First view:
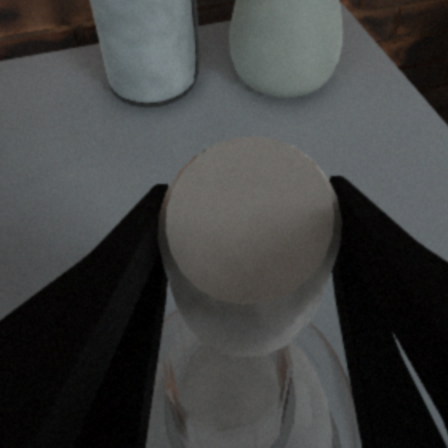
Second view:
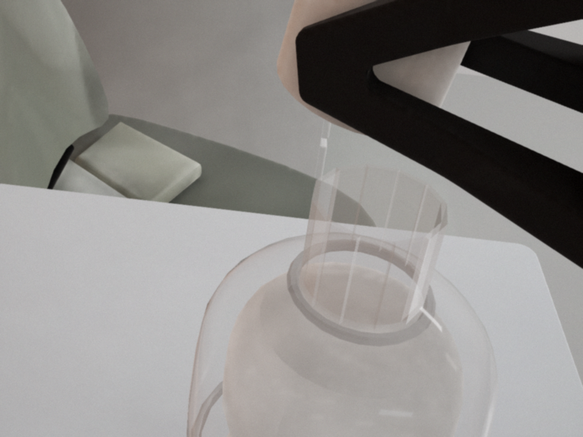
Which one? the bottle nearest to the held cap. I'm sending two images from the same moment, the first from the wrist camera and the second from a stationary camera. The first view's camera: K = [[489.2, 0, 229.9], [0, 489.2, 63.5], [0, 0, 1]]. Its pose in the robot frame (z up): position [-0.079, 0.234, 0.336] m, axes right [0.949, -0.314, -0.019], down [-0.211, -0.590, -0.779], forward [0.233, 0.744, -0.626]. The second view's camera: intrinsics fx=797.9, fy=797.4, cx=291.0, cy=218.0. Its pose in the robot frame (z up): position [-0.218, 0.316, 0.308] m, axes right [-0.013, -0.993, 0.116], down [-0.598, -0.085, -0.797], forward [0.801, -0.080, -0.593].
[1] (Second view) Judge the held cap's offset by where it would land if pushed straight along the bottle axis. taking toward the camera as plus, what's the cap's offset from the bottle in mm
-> -7 mm

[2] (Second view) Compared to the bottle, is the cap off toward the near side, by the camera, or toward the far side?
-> Toward the far side, 7 mm.

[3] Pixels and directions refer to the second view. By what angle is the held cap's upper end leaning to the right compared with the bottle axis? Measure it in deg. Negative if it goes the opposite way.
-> 10

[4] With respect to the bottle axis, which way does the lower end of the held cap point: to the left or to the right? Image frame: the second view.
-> Left

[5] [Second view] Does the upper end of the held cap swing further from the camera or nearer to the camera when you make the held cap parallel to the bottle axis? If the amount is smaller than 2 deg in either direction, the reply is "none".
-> none
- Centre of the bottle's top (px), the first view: (227, 359)
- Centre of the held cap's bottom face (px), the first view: (248, 266)
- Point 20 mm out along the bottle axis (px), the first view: (225, 323)
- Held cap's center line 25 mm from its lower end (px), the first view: (249, 221)
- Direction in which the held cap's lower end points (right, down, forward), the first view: [0.02, 0.66, 0.75]
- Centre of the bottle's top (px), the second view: (380, 201)
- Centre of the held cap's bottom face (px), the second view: (356, 88)
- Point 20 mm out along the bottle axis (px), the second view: (397, 127)
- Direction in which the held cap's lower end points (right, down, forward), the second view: [-0.28, 0.74, 0.62]
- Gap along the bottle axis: 24 mm
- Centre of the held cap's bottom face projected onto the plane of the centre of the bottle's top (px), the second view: (339, 177)
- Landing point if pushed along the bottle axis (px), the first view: (248, 312)
